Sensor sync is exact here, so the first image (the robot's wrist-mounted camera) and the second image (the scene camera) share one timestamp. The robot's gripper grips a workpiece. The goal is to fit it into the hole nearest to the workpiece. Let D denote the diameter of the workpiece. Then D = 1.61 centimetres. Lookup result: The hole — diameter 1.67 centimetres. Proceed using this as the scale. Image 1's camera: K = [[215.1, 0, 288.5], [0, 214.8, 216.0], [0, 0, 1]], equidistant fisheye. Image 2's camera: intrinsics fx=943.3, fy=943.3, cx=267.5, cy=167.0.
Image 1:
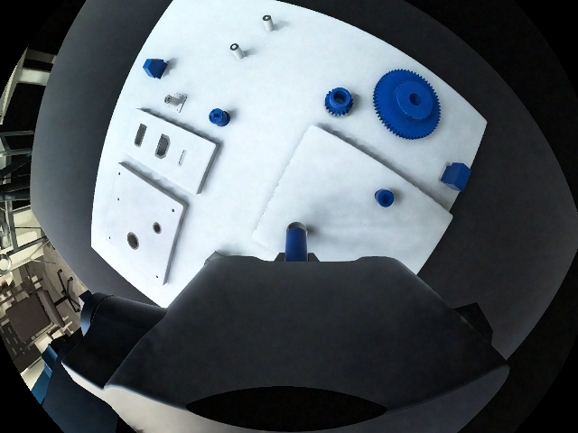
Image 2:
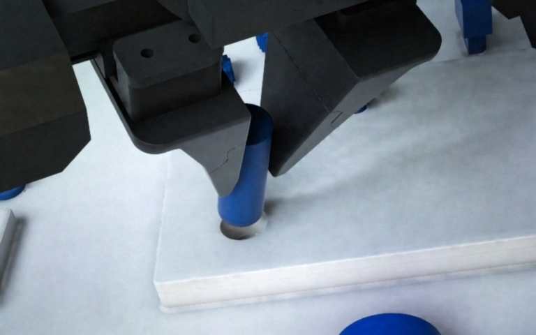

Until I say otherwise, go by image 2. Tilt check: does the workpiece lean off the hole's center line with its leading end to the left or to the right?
left
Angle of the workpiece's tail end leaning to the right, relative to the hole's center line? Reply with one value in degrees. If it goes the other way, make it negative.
10.0
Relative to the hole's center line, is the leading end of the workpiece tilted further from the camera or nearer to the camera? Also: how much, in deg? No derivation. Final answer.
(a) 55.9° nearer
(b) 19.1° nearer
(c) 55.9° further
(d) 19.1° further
d
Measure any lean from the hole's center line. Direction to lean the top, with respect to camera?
Away from the camera.
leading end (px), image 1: [296, 235]
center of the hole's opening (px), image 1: [296, 232]
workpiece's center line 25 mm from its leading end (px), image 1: [296, 258]
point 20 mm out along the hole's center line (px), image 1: [294, 240]
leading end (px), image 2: [240, 207]
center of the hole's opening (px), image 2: [243, 222]
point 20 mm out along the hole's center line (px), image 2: [232, 180]
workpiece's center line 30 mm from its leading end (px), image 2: [243, 159]
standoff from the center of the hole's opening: 7 mm
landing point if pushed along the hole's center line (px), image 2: [244, 222]
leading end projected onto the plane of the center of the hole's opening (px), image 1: [296, 232]
